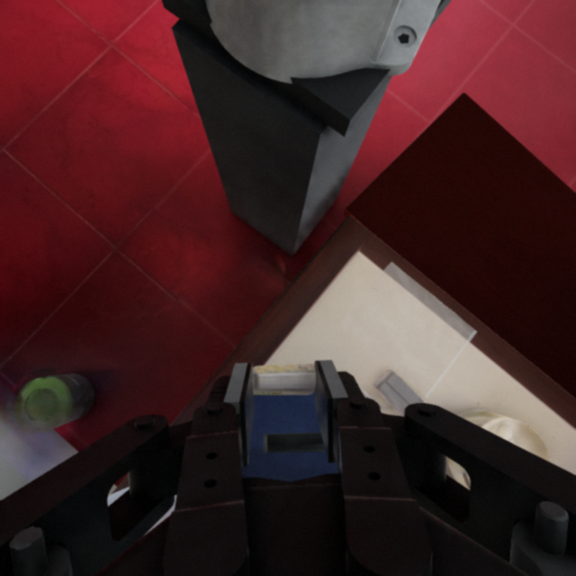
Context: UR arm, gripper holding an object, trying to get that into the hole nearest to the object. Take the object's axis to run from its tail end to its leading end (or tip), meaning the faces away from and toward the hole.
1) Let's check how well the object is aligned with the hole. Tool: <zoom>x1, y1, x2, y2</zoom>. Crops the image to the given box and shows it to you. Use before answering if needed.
<zoom>140, 330, 350, 540</zoom>
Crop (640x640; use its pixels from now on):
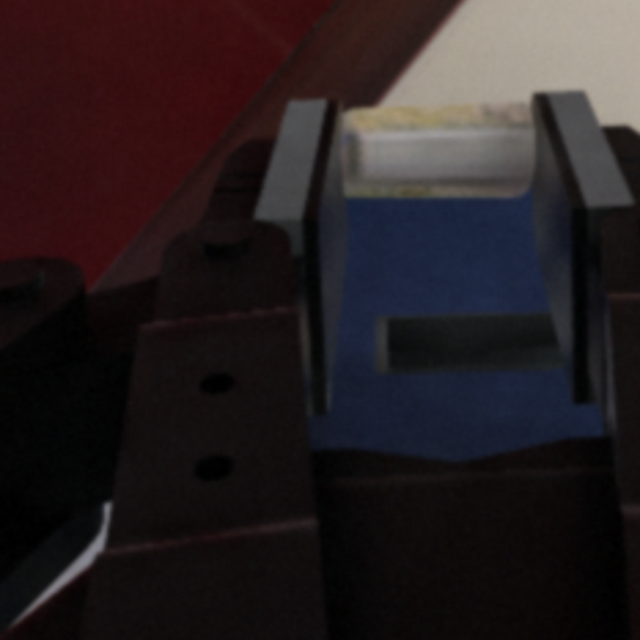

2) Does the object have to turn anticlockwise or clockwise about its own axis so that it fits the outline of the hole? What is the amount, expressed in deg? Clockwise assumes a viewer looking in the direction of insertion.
Clockwise, 1.6°

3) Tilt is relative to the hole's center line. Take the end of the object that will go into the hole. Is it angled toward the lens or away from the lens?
Away from the lens

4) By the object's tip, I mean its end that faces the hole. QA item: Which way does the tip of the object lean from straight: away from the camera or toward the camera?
The tip leans 2.2° away from the camera.

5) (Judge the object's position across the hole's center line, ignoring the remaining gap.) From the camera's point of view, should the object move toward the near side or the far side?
Toward the far side.

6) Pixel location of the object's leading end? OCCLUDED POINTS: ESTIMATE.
(435, 187)

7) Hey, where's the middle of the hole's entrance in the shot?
(488, 341)

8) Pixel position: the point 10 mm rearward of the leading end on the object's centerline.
(435, 126)

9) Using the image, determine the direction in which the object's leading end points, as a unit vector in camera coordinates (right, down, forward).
[0.00, 0.91, 0.41]

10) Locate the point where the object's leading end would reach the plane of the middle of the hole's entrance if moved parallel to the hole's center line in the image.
(435, 383)
